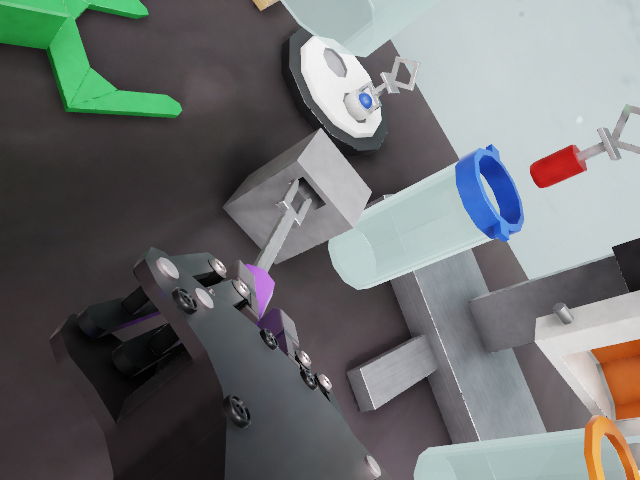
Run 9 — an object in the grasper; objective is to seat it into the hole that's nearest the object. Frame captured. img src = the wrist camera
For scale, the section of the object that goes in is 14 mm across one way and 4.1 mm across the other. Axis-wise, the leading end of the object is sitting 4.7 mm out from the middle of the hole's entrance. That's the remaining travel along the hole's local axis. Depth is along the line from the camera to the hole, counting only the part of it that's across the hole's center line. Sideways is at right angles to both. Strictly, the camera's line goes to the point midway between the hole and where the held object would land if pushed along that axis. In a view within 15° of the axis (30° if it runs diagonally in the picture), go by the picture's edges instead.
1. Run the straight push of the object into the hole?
No. Tilt the object's rear end 3.1° left and 7.6° farther from the camera, pivoting on its leading end. Twist it 7.5° counterclockwise, as seen from its rear end. Move the object 4 mm right and 3 mm farther from the camera. Then push it straight in.
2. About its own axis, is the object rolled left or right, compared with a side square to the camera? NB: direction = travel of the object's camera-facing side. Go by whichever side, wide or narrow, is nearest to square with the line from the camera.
right
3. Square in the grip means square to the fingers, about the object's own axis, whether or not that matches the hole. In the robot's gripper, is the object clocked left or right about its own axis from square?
right
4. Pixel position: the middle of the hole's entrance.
[308, 193]
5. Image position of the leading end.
[301, 190]
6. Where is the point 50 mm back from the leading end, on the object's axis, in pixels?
[268, 251]
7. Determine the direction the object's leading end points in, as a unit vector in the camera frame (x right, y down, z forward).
[0.23, -0.56, 0.79]
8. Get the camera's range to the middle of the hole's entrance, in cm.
25.9 cm
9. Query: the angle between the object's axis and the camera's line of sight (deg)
33.6°
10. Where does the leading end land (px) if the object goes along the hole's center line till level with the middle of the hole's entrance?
[304, 185]
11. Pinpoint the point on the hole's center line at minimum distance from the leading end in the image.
[305, 199]
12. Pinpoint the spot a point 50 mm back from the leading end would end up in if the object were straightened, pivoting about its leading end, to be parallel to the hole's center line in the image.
[256, 257]
